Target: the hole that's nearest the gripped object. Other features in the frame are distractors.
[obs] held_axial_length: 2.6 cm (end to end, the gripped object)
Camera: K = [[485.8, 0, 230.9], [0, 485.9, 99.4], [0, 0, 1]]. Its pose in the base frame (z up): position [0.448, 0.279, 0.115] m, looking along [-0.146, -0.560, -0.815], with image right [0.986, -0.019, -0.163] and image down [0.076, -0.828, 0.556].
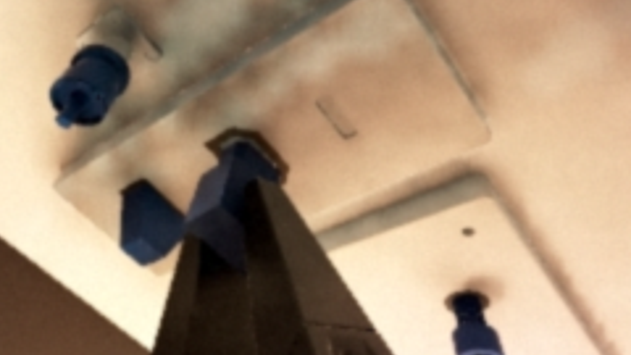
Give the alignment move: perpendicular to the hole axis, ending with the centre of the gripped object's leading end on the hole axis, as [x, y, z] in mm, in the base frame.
[-1.1, -2.3, 0.0]

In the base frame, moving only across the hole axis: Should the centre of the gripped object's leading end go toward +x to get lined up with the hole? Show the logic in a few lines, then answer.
Move to the right ≈ -0.8 mm, along [0.99, -0.14, 0.00]
Move away from the viewer ≈ 2.4 mm, along [-0.14, -0.99, 0.00]
x: -0.8 × 0.99 + 2.4 × -0.14 = -1.1 mm
Final answer: no

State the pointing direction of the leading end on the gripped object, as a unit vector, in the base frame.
[0.04, 0.02, -1.00]

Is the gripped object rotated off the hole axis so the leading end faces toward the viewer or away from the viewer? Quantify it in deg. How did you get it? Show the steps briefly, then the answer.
If it were straight, the gripped object would be seen about 42° from end-on
It's seen about 43° from end-on
Its back end leans 43 - 42 = 1° away from the viewer, so its leading end points toward the viewer
Final answer: 1° toward

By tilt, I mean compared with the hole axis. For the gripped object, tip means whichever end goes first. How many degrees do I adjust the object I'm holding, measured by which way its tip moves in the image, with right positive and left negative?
-2°

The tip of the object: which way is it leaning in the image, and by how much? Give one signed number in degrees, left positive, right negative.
-2°

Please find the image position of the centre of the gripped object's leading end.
(253, 163)

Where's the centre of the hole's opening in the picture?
(251, 161)

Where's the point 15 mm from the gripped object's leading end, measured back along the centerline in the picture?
(243, 205)

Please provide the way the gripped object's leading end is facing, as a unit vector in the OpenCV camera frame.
[0.21, -0.56, 0.80]

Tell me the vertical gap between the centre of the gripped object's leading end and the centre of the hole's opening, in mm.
3.3

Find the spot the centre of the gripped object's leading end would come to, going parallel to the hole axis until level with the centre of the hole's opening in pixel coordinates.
(255, 155)
